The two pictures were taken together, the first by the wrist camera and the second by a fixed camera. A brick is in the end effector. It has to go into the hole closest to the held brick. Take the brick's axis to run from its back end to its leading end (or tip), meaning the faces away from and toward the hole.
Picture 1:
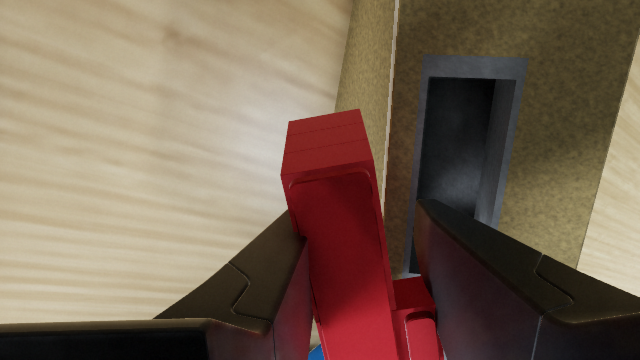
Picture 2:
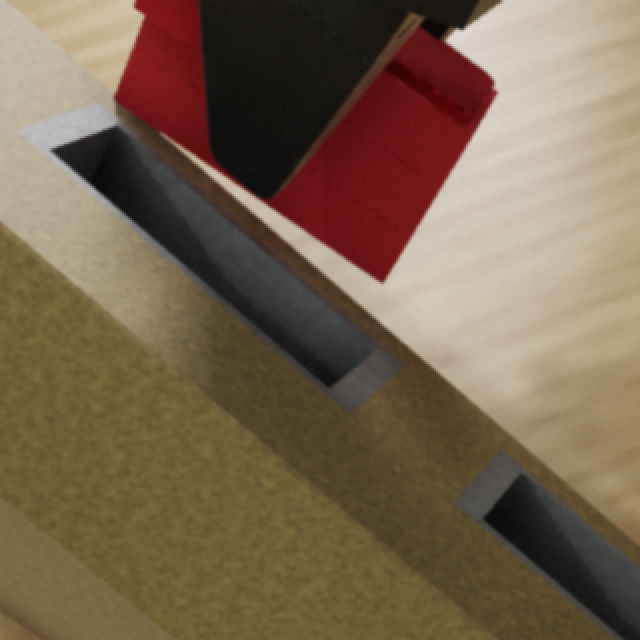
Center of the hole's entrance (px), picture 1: (457, 185)
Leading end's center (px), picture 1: (342, 209)
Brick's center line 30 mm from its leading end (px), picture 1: (349, 287)
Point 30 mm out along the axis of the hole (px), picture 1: (479, 258)
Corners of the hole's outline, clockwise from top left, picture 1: (428, 76), (516, 79), (481, 278), (408, 273)
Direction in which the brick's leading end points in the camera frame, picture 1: [-0.01, -0.42, 0.91]
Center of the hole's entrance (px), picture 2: (220, 254)
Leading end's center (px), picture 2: (268, 172)
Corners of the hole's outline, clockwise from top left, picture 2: (49, 149), (116, 125), (378, 349), (329, 388)
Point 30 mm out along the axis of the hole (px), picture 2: (320, 74)
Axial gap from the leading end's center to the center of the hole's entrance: 2 mm
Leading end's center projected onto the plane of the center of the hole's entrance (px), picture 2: (263, 181)
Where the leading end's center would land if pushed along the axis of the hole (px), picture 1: (342, 206)

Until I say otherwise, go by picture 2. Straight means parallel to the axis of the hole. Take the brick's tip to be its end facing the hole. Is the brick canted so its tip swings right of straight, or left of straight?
Right

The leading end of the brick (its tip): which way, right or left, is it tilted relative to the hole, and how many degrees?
Right, 2.3°

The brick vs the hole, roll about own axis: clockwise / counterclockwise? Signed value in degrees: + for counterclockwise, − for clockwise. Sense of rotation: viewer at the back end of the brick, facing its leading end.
+11.1

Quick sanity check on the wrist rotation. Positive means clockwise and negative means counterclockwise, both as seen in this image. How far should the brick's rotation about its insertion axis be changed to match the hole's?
11.1°

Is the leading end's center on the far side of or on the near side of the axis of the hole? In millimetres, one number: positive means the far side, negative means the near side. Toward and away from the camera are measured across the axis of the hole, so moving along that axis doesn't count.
+27

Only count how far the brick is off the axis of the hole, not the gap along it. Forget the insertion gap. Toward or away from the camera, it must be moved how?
Toward the camera

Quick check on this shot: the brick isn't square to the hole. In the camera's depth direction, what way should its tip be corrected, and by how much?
Toward the camera, 6.9°

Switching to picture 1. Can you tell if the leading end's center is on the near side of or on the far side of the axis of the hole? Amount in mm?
Far side, 4 mm

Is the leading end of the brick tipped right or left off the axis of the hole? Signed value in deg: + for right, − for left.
-7.2

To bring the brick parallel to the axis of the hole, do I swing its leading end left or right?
Right
